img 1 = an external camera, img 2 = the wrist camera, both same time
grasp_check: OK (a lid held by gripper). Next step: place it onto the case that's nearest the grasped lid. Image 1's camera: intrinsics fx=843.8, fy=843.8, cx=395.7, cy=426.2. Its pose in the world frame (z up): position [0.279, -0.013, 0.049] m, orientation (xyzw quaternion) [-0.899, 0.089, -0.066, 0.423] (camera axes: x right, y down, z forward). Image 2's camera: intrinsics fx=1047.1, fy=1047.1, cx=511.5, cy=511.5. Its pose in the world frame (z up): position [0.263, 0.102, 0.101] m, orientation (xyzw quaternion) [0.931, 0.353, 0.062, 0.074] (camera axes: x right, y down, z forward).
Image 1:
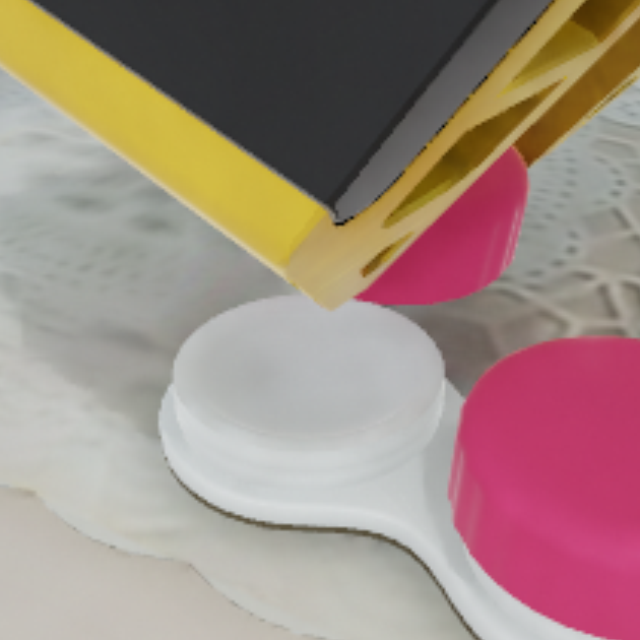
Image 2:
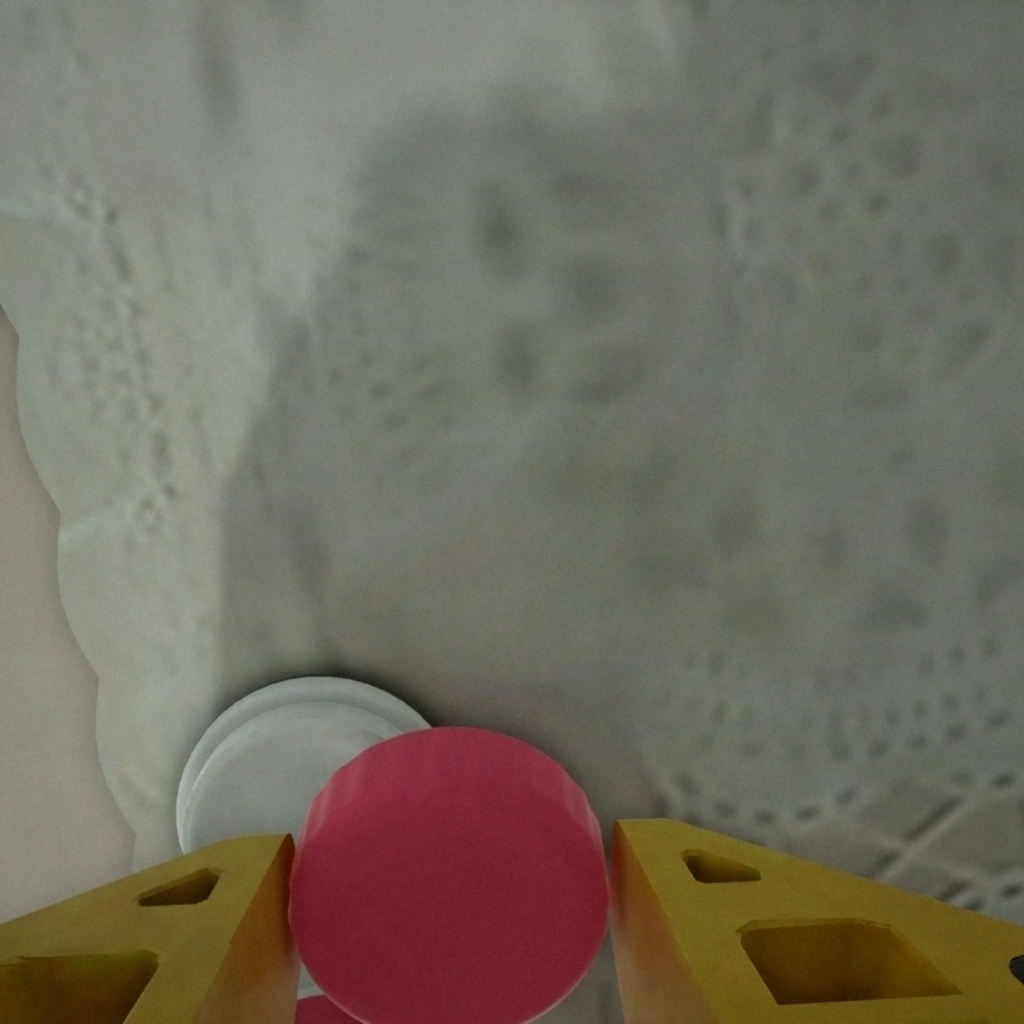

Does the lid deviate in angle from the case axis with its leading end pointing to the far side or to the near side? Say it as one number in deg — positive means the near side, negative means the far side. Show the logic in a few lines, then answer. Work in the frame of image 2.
If it were straight, the lid would be seen about 29° from end-on
It's seen about 36° from end-on
Its rear end leans 36 - 29 = 7° to the far side, so its leading end points to the near side
Final answer: 7
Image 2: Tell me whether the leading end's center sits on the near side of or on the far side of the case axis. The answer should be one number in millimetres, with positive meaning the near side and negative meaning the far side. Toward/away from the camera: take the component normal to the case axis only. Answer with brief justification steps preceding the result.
Image 2: leading end at (450, 859), case at (312, 842)
Image 1: leading end at (378, 223), case at (309, 360)
Let g be the gap along the axis, d the offset away from image 2's camera, and s the offset to the right in image 2
s ≈ 13.5 mm
In image 2 it looks -1.0 mm out along the axis: 0.48 g + 0.87 d - 0.11 s = -1.0
In image 1 it looks 14.0 mm out along the axis: 0.82 g - 0.43 d + 0.38 s = 14.0
Solving: g = 8.6 mm, d = -4.2 mm
Final answer: 4.2
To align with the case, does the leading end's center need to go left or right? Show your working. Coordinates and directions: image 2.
Leading end at (450, 859), case at (312, 842)
Gap along the axis ≈ 8.6 mm
Pushed straight on, it lands at (450, 816)
Its miss has a component of 133.3 px right
Scale that way ≈ 9.89 px/mm
Offset = 133.3 / 9.89 = 13.5 mm
Final answer: left
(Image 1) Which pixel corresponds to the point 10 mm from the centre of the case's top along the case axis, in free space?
(307, 269)
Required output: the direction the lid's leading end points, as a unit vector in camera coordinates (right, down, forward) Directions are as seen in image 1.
[-0.14, 0.71, 0.69]
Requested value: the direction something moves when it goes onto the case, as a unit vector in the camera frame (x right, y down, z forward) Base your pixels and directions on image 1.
[-0.04, 0.77, 0.63]
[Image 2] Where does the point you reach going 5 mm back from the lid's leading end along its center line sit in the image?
(450, 894)
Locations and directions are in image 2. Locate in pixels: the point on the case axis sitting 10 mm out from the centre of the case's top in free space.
(299, 895)
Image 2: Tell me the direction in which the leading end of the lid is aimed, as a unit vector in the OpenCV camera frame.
[-0.05, -0.30, 0.95]
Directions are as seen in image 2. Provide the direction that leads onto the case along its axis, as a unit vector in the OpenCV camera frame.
[-0.06, -0.18, 0.98]
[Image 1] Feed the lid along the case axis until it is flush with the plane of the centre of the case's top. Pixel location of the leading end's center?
(376, 296)
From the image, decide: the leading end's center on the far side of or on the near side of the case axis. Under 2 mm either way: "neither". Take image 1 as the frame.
far side
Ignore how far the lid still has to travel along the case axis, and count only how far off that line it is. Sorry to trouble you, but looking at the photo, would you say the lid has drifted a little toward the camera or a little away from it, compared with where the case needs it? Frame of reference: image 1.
away
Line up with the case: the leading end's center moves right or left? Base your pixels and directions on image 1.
left
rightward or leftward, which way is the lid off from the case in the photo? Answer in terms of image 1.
rightward
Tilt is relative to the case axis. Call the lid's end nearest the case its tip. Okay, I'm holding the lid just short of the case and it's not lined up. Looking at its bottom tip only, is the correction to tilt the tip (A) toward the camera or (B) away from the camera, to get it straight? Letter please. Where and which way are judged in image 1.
A
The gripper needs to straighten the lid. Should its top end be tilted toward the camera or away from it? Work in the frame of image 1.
away
